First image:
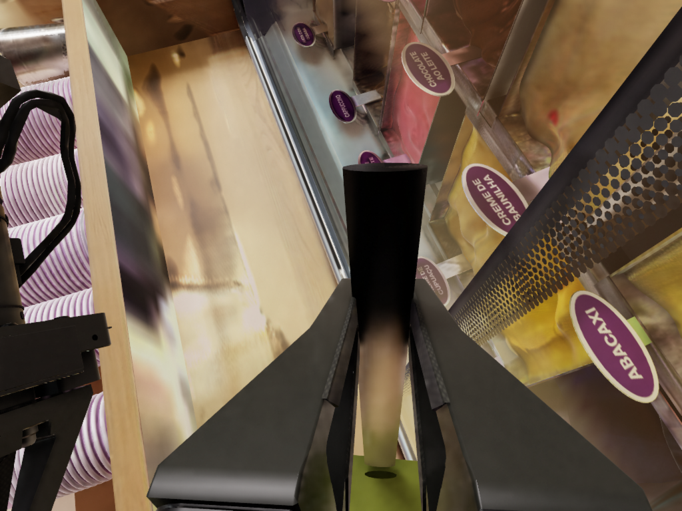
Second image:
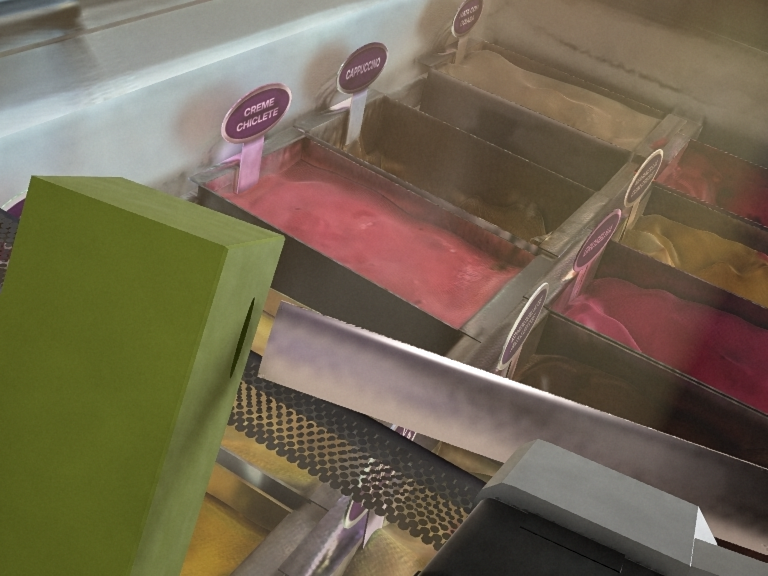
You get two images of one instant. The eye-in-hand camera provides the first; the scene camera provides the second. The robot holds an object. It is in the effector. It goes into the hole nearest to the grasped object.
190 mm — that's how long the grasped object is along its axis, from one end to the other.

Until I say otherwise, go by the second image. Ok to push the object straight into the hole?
Not yet. Swing the object's rear end 6 degrees nearer to the camera, pivoting on its leading end. Move the object 1.9 mm toward the bottom of the picture and 4.2 mm nearer to the camera. Then slide it straight in.
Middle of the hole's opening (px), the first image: [380, 474]
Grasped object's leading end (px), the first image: [379, 463]
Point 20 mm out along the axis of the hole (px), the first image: [380, 468]
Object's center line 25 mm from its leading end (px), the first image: [380, 448]
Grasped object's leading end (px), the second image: [269, 338]
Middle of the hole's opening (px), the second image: [242, 338]
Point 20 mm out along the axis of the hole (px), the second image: [337, 374]
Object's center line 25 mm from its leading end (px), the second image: [388, 380]
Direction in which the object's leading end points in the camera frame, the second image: [-0.94, -0.33, 0.04]
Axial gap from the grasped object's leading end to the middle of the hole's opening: 4.0 mm
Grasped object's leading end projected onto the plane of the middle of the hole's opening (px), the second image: [250, 331]
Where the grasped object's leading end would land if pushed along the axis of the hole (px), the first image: [379, 465]
